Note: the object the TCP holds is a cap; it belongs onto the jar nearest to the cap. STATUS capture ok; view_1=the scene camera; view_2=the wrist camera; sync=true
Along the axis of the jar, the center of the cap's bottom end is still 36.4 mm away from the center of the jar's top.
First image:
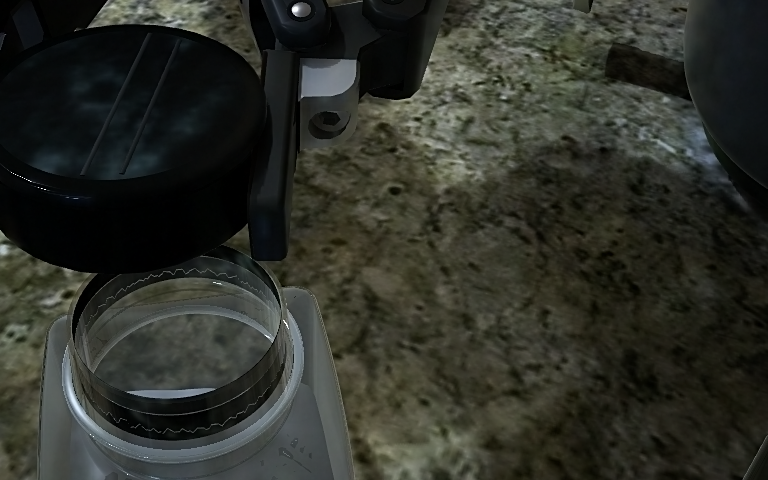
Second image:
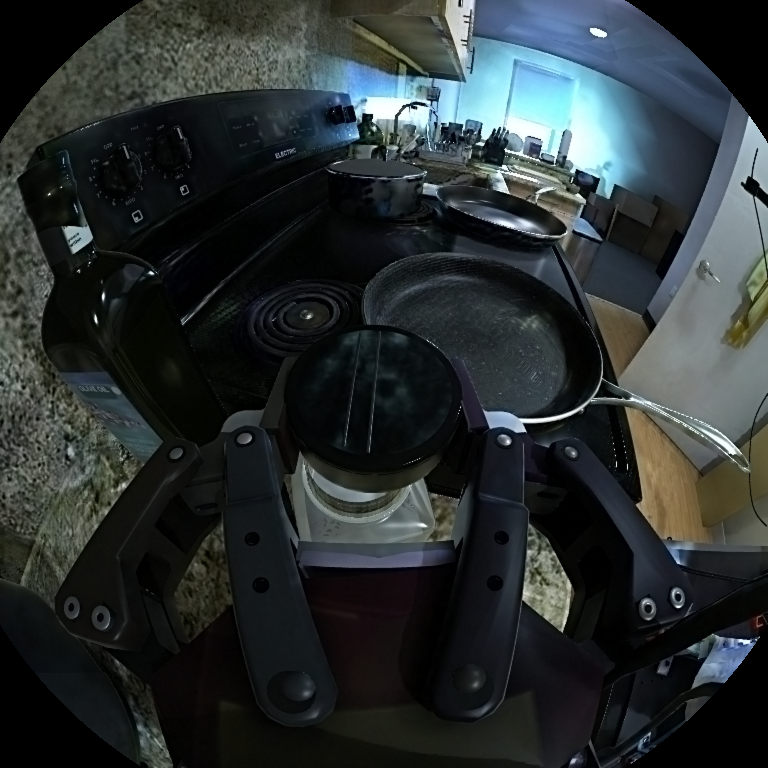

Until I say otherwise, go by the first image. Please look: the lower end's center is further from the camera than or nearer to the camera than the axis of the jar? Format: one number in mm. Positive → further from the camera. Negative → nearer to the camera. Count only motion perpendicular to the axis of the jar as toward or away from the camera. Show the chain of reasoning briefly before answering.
The first image: lower end at (132, 178), jar at (177, 313)
The second image: lower end at (372, 418), jar at (357, 454)
Let g be the gap along the axis, d the offset away from the first image's camera, and s the offset to the right in the first image
s ≈ -4.7 mm
In the first image it looks 28.2 mm out along the axis: 0.65 g + 0.76 d + 0.01 s = 28.2
In the second image it looks 12.3 mm out along the axis: 0.45 g - 0.87 d - 0.2 s = 12.3
Solving: g = 36.6 mm, d = 5.9 mm
Answer: 5.9
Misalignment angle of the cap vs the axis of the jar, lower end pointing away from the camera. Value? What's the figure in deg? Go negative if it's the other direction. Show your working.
If it were straight, the cap would be seen about 48° from end-on
It's seen about 50° from end-on
Its tail end leans 50 - 48 = 2° further from the camera, so its lower end points nearer to the camera
Answer: -2
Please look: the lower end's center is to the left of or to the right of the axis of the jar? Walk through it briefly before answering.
Lower end at (132, 178), jar at (177, 313)
Gap along the axis ≈ 36.4 mm
Pushed straight on, it lands at (153, 297)
Its miss has a component of 21.6 px to the left
Scale that way ≈ 4.57 px/mm
Offset = 21.6 / 4.57 = 4.7 mm
Answer: left
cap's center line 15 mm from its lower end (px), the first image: (122, 118)
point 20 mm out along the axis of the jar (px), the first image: (168, 251)
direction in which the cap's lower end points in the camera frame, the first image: [-0.05, 0.72, 0.69]
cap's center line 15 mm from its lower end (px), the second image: (373, 392)
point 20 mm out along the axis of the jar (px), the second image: (356, 431)
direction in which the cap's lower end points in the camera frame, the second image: [-0.05, 0.61, 0.79]
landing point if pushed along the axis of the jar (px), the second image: (370, 463)
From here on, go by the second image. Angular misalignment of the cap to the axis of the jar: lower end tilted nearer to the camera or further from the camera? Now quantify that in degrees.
further, 2°
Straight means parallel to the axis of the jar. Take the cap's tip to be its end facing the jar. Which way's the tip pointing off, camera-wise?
Away from the camera.
